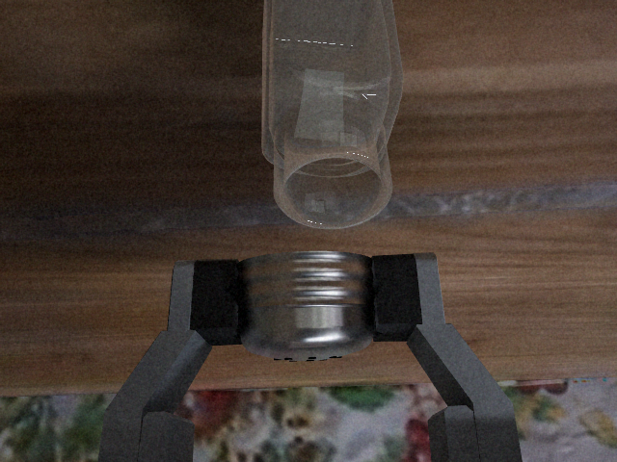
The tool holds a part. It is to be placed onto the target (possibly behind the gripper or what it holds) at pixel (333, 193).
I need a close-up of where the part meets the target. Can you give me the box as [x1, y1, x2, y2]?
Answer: [170, 70, 490, 390]
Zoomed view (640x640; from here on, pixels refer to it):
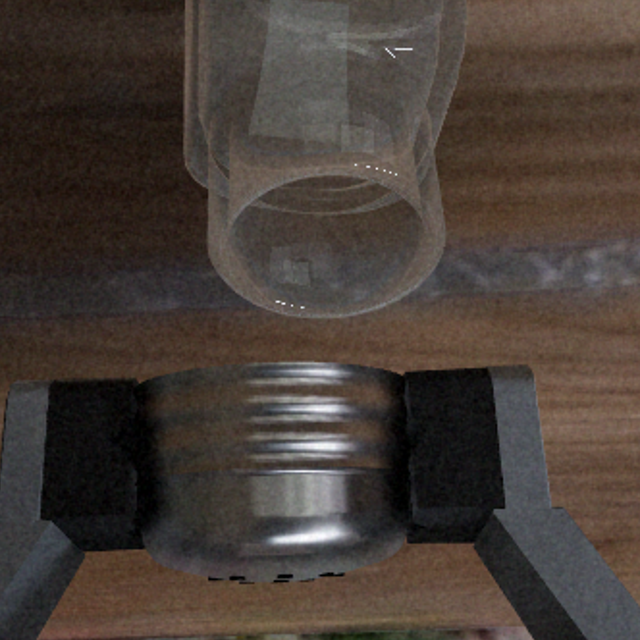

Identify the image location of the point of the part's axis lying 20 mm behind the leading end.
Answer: [276, 560]

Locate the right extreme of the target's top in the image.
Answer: [447, 241]

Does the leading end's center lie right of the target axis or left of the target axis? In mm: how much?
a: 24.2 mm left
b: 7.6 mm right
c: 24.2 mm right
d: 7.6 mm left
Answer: d

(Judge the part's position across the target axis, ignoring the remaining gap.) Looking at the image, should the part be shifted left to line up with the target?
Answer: No

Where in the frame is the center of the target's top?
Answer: [326, 246]

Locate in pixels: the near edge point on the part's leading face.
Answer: [264, 362]

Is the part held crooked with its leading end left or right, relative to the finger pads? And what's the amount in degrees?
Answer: Left, 1°

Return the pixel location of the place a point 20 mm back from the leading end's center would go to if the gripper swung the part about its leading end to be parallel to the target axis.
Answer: [273, 543]

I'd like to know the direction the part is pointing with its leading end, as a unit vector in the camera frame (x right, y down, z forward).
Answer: [-0.04, -0.97, 0.24]

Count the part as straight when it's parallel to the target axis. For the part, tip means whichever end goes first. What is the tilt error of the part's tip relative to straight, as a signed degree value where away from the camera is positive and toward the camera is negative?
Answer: -23°

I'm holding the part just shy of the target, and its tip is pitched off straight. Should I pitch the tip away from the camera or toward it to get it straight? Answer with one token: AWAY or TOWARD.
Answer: AWAY

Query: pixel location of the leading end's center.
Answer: [270, 389]

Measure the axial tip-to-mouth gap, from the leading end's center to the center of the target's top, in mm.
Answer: 17.9 mm

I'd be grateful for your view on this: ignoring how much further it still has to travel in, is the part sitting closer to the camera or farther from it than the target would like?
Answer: farther

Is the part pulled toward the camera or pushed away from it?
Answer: pushed
